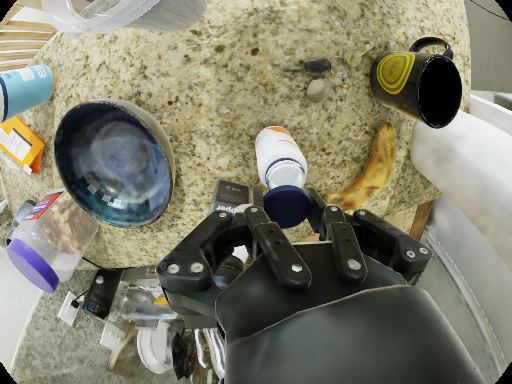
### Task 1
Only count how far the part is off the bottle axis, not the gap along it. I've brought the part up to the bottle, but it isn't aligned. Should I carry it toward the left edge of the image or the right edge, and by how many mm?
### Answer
The right edge, 7.2 mm
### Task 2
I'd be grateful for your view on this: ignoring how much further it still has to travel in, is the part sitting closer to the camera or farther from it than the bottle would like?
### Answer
closer
